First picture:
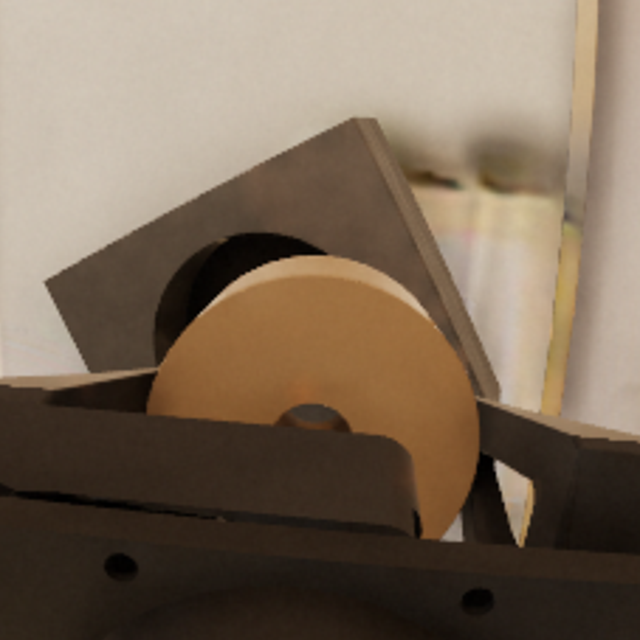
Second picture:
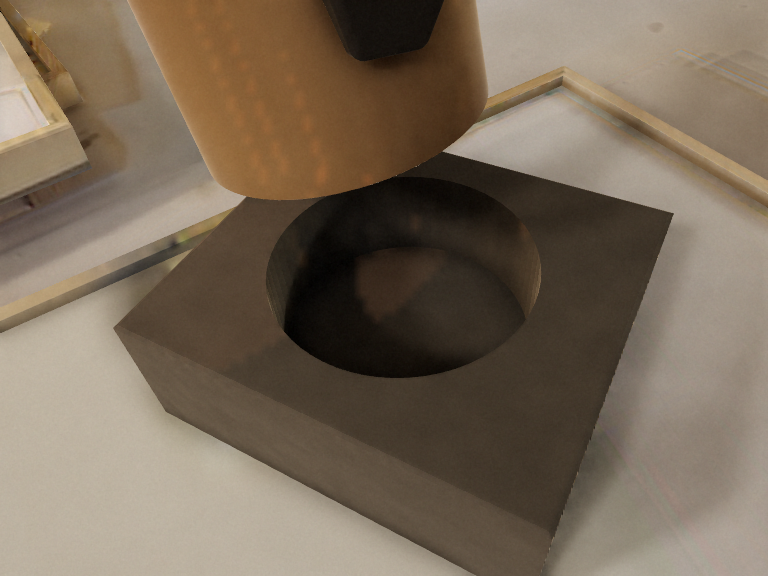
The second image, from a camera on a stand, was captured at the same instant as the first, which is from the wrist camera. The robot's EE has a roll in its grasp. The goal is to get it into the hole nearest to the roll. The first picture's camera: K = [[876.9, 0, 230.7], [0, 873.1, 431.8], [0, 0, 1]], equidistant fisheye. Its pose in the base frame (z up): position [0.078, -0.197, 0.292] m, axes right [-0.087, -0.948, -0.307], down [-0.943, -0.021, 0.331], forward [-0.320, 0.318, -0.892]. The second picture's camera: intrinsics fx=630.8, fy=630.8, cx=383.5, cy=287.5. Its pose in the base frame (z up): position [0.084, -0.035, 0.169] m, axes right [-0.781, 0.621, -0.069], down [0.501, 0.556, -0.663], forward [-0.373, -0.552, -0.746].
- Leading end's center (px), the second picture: [345, 119]
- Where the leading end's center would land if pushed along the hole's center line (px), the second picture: [358, 215]
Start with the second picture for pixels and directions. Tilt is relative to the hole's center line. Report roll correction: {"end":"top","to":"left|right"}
{"end":"top","to":"right"}
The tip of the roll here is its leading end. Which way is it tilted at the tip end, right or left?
right
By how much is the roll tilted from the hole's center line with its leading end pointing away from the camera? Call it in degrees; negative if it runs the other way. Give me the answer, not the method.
-8
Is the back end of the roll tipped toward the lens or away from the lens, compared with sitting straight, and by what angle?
Away from the lens, 8°
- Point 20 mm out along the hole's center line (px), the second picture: [397, 203]
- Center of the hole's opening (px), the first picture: [263, 350]
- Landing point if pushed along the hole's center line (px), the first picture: [338, 359]
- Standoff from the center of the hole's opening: 30.4 mm
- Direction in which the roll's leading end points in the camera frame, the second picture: [0.24, 0.74, 0.63]
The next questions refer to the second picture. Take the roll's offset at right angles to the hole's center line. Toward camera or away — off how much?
19.9 mm away from the camera.
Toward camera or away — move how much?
19.9 mm toward the camera.
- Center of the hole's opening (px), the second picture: [401, 263]
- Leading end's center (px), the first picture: [315, 389]
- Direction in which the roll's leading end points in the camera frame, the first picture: [0.11, -0.28, 0.95]
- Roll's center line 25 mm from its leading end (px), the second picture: [313, 14]
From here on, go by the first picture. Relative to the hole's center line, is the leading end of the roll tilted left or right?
Left
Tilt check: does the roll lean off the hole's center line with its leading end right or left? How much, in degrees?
Left, 12 degrees
